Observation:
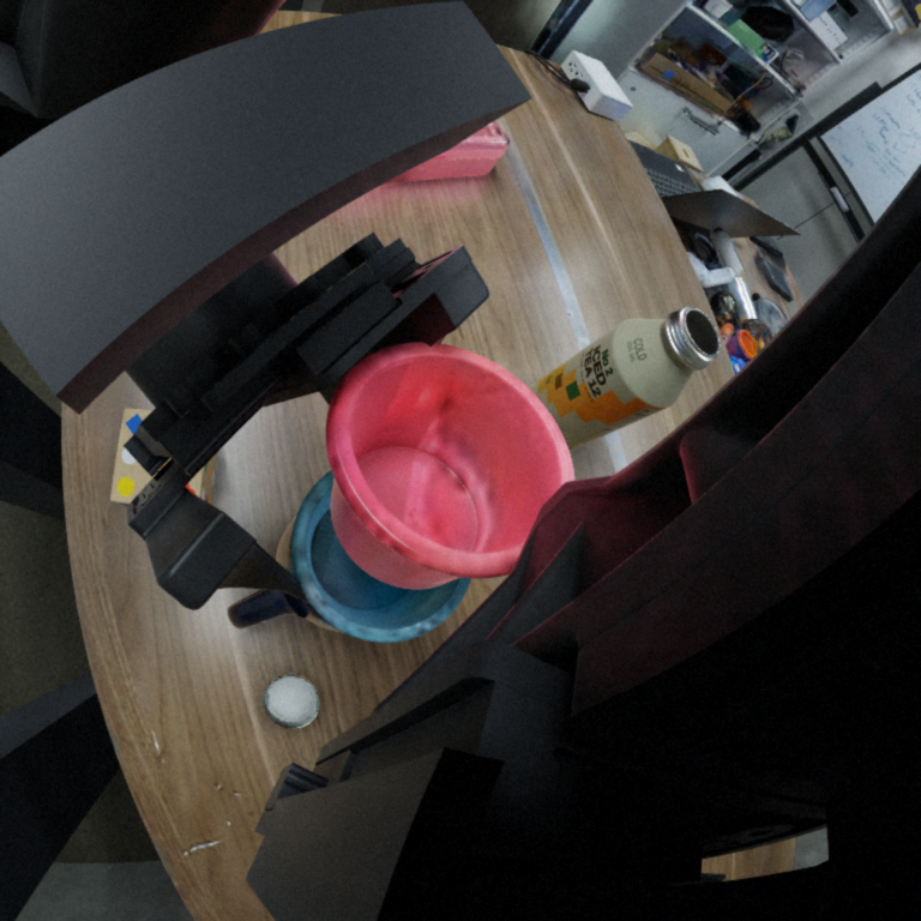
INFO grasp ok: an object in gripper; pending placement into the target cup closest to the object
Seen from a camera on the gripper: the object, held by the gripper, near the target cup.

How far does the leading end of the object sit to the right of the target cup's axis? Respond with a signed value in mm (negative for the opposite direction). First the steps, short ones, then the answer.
Leading end at (407, 514), target cup at (388, 547)
Gap along the axis ≈ 30.9 mm
Pushed straight in, it lands at (386, 523)
Its miss has a component of 2.8 px left
Scale that way ≈ 2.45 px/mm
Offset = 2.8 / 2.45 = 1.1 mm
So: -1.1
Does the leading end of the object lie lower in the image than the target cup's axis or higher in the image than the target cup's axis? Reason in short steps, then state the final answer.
Leading end at (407, 514), target cup at (388, 547)
Gap along the axis ≈ 30.9 mm
Pushed straight in, it lands at (386, 523)
Its miss has a component of 23.7 px toward the top of the picture
Scale that way ≈ 2.51 px/mm
Offset = 23.7 / 2.51 = 9.4 mm
So: higher
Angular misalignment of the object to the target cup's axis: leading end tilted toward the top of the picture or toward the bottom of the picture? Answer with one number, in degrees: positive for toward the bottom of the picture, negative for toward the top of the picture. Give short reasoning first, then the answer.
Leading end at (407, 514)
30 mm back along its center line: (441, 471)
If it were straight, that would be at (437, 500)
The difference has a component of 30.0 px toward the top of the picture
At about 3.5 px/mm, that's 30.0 / 3.5 = 8.6 mm
Its tail end leans asin(8.6 / 30) = 17° that way, so its leading end points toward the bottom of the picture
So: 17
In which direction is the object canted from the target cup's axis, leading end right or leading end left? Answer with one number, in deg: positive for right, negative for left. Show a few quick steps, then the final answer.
Leading end at (407, 514)
30 mm back along its center line: (441, 471)
If it were straight, that would be at (437, 500)
The difference has a component of 4.7 px right
At about 3.36 px/mm, that's 4.7 / 3.36 = 1.4 mm
Its tail end leans asin(1.4 / 30) = 3° that way, so its leading end points left
So: -3
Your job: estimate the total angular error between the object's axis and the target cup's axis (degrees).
17
